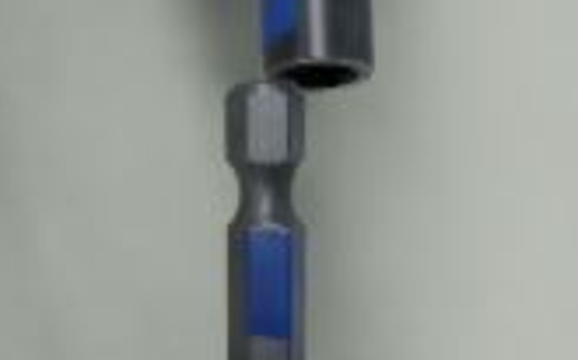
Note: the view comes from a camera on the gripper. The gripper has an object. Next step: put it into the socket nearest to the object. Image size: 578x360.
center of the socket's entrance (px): [318, 77]
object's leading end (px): [264, 82]
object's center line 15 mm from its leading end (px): [266, 251]
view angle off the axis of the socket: 74°
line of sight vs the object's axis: 87°
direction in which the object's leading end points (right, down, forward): [-0.02, -0.99, -0.14]
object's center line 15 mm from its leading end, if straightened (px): [269, 250]
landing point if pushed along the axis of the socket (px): [264, 69]
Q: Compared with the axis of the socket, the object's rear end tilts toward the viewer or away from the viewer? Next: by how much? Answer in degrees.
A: 13° away
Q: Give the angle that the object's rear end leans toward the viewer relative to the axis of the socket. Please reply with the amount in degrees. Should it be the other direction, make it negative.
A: -13
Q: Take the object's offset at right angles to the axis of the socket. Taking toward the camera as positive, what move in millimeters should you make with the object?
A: -3.5 mm
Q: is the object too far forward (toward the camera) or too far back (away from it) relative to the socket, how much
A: too far forward, 3.5 mm
